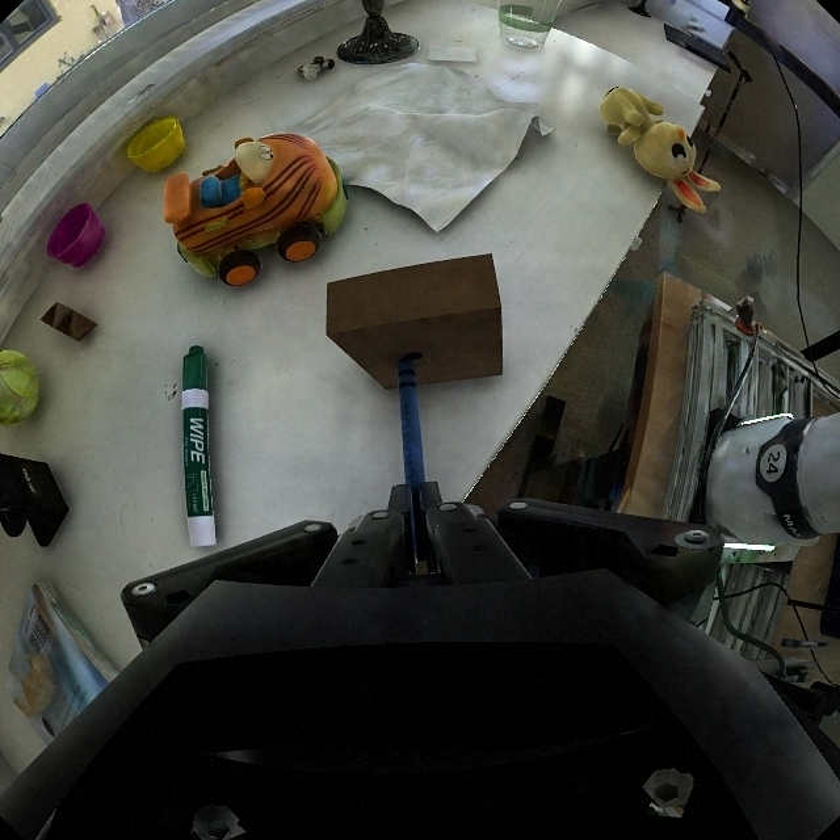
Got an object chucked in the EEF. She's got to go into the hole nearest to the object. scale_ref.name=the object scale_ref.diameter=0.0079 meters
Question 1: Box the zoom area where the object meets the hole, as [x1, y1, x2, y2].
[360, 320, 500, 460]
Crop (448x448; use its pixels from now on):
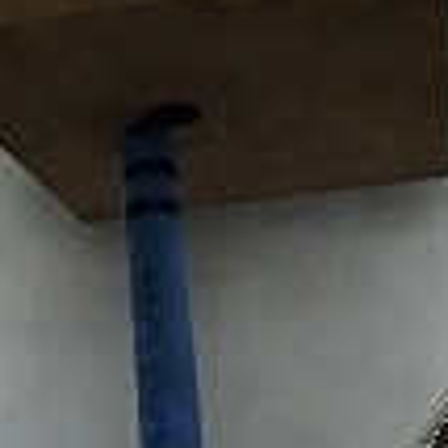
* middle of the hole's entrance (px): x=170, y=115
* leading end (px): x=147, y=133
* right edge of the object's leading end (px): x=173, y=131
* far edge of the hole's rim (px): x=170, y=127
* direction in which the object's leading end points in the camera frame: [-0.08, -0.92, 0.38]
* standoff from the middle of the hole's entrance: 2.4 mm
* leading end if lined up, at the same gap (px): x=171, y=131
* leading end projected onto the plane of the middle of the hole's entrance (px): x=146, y=118
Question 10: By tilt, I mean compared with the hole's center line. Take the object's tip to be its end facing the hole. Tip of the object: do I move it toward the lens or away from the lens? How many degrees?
Toward the lens, 10.5°
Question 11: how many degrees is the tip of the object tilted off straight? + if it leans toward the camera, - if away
-10.5°
